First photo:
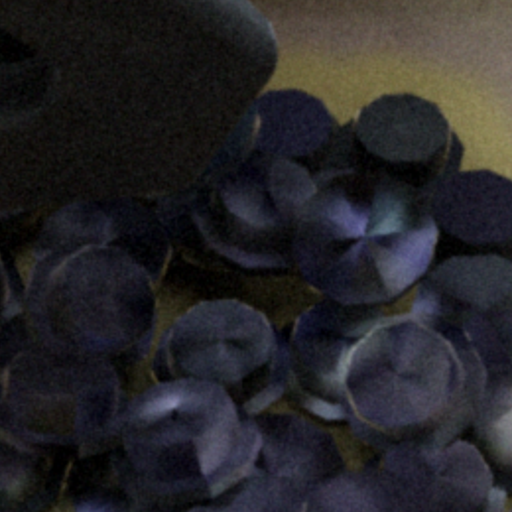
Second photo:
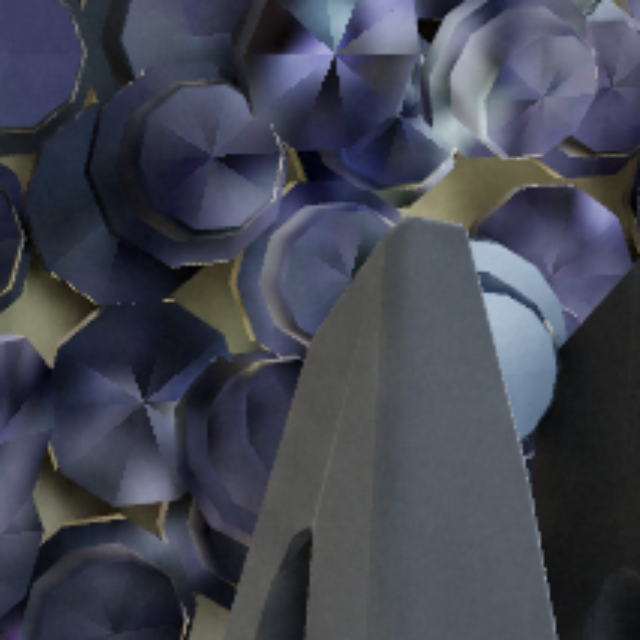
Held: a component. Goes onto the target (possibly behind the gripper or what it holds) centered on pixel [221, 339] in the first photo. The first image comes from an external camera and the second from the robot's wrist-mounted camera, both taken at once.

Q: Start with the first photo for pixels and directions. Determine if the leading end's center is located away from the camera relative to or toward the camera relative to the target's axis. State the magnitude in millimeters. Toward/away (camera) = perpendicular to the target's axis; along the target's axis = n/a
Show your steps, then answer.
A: The first photo: leading end at x=177, y=134, target at x=221, y=339
The second photo: leading end at x=447, y=351, target at x=350, y=279
Let g be the gap along the axis, d the offset away from the first photo's camera, and s the offset to the right in the first photo
s ≈ -2.9 mm
In the first photo it looks 16.1 mm out along the axis: 0.56 g + 0.83 d + 0.02 s = 16.1
In the second photo it looks 6.0 mm out along the axis: 0.37 g - 0.93 d + 0.06 s = 6.0
Solving: g = 24.3 mm, d = 3.0 mm
Answer: away, 3.0 mm
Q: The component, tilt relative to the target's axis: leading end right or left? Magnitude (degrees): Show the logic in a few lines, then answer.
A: Leading end at x=177, y=134
10 mm back along its center line: x=146, y=39
If it were straight, that would be at x=172, y=42
The difference has a component of 25.7 px left
At about 13.67 px/mm, that's 25.7 / 13.67 = 1.9 mm
Its rear end leans asin(1.9 / 10) = 11° that way, so its leading end points right
Answer: right, 11°
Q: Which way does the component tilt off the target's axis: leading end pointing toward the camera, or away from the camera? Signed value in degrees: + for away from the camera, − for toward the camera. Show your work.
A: Leading end at x=177, y=134
10 mm back along its center line: x=146, y=39
If it were straight, that would be at x=172, y=42
The difference has a component of 6.3 px away from the camera
At about 9.96 px/mm, that's 6.3 / 9.96 = 0.6 mm
Its rear end leans asin(0.6 / 10) = 3° that way, so its leading end points toward the camera
Answer: -3
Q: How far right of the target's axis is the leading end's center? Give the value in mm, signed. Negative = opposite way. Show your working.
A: Leading end at x=177, y=134, target at x=221, y=339
Gap along the axis ≈ 24.4 mm
Pushed straight on, it lands at x=188, y=312
Its miss has a component of 32.0 px left
Scale that way ≈ 11.0 px/mm
Offset = 32.0 / 11.0 = 2.9 mm
Answer: -2.9
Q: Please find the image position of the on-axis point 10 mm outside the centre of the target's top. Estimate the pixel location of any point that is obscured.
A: x=219, y=273
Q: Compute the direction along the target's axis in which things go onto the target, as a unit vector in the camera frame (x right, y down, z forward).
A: [0.05, 0.53, 0.85]
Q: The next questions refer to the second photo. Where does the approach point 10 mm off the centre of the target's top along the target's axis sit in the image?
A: x=409, y=292
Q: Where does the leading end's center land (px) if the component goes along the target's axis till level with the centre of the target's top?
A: x=296, y=311
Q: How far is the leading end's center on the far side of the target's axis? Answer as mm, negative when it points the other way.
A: -3.2
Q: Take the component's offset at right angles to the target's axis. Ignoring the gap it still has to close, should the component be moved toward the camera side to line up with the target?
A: No
